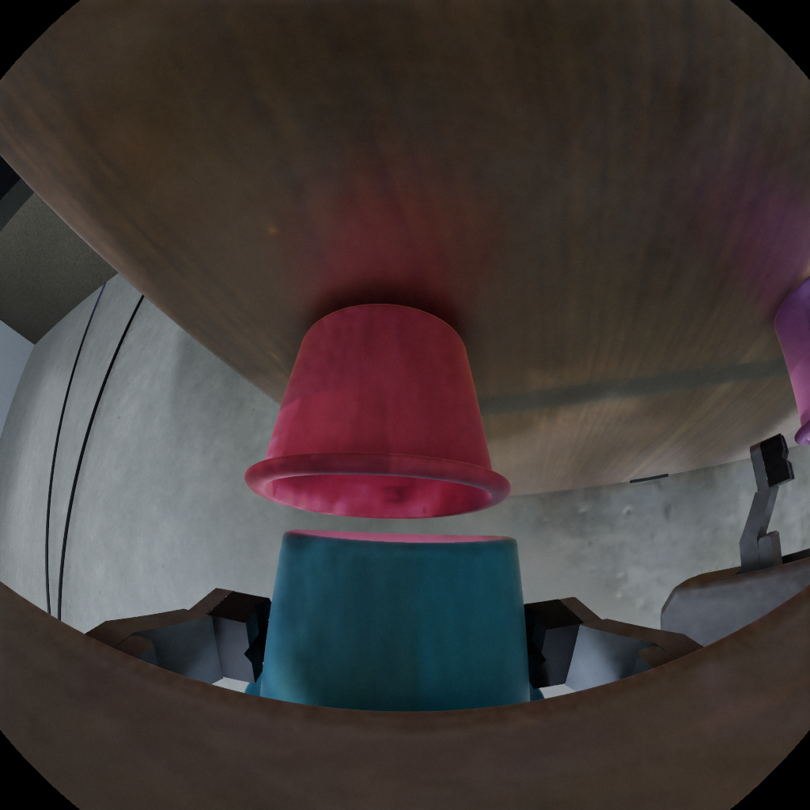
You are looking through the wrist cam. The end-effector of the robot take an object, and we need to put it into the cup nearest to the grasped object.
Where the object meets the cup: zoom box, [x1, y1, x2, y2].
[180, 310, 680, 810]
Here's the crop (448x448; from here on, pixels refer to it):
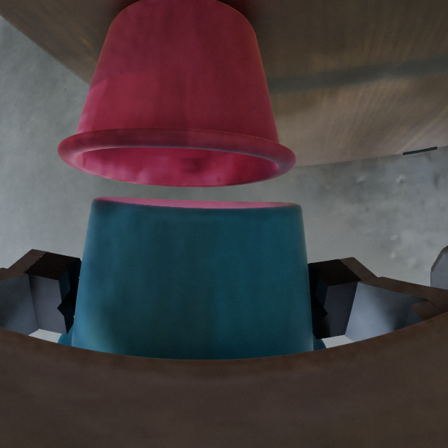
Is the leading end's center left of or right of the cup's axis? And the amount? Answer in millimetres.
6 mm right
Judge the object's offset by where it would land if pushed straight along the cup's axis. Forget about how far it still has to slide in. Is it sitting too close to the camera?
Yes
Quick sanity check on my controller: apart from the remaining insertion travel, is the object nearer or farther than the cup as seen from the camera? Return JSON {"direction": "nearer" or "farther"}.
{"direction": "nearer"}
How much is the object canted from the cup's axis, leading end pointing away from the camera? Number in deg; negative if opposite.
-7
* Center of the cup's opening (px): (176, 172)
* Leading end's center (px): (196, 203)
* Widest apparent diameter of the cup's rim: 201 px
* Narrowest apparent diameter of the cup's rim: 37 px
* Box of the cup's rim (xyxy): [74, 148, 275, 186]
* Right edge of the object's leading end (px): (295, 202)
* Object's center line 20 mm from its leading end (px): (194, 272)
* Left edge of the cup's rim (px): (79, 166)
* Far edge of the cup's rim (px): (178, 186)
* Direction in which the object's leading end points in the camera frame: [0.03, -0.94, 0.33]
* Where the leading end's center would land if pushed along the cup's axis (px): (197, 169)
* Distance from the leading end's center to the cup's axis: 9 mm
